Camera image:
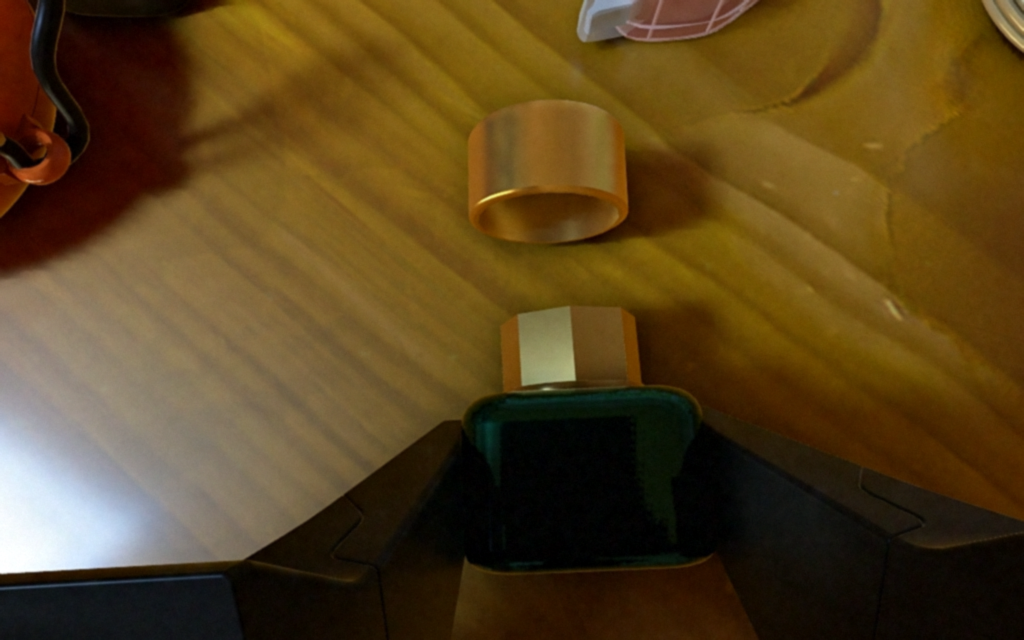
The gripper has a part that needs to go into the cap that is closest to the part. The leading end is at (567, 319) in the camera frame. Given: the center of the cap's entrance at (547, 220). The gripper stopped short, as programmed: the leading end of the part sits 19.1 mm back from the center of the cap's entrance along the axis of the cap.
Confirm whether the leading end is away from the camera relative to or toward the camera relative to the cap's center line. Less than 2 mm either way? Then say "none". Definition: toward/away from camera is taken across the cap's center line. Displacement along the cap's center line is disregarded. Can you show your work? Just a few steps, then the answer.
Leading end at (567, 319), cap at (547, 220)
Gap along the axis ≈ 19.1 mm
Pushed straight in, it lands at (563, 224)
Its miss has a component of 5.1 px away from the camera
Scale that way ≈ 1.77 px/mm
Offset = 5.1 / 1.77 = 2.9 mm
Answer: Away

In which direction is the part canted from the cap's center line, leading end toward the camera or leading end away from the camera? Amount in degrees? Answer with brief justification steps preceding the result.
If it were straight, the part would be seen about 79° from end-on
It's seen about 76° from end-on
Its tail end leans 79 - 76 = 3° toward the camera, so its leading end points away from the camera
Answer: Away, 3°

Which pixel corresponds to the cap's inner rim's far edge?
(549, 242)

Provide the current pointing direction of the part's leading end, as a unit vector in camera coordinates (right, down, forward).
[-0.04, -0.97, 0.24]

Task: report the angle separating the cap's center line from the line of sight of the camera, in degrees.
70°

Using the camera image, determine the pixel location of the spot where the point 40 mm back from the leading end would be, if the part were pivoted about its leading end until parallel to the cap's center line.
(575, 539)

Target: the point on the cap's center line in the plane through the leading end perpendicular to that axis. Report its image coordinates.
(551, 317)
